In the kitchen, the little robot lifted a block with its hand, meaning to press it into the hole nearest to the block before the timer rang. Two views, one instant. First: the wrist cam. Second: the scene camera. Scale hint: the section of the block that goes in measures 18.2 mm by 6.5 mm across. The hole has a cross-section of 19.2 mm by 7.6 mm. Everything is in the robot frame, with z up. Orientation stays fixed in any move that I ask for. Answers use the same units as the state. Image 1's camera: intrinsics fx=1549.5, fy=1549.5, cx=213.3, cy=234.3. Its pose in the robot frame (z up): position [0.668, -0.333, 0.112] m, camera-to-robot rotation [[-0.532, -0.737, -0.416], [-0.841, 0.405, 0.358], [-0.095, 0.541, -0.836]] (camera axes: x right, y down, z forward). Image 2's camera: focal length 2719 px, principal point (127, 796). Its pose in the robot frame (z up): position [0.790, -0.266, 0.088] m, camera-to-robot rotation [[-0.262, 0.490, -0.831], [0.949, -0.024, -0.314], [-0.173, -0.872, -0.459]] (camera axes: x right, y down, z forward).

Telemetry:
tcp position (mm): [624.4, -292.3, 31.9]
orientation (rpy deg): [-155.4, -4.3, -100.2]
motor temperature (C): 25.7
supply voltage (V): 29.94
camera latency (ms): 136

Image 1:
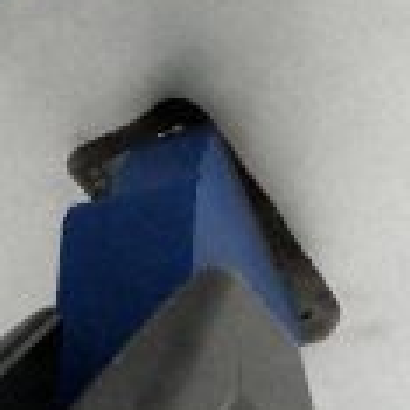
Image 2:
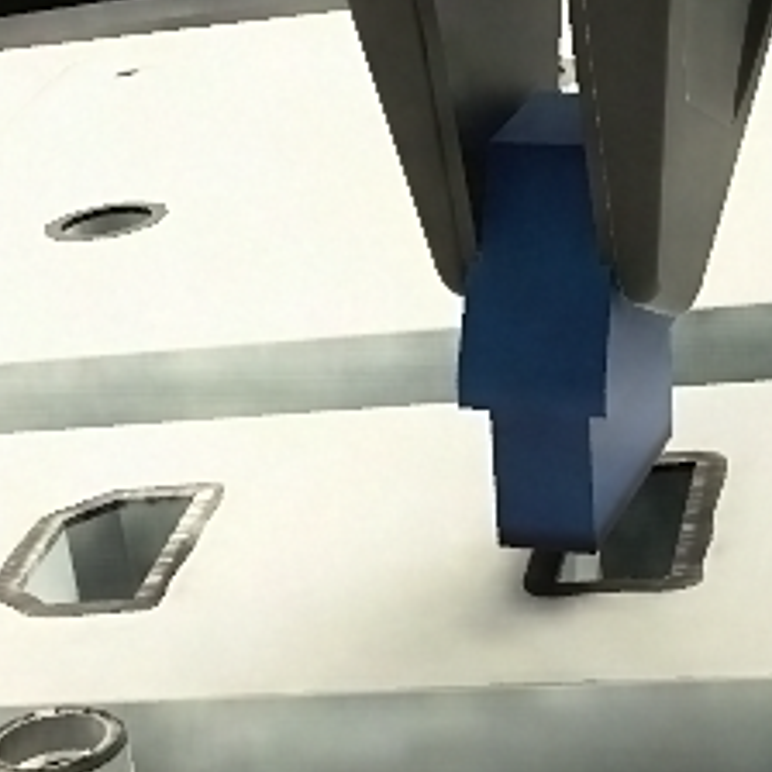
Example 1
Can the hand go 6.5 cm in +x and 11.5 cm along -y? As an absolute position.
[689.4, -407.3, 31.9]
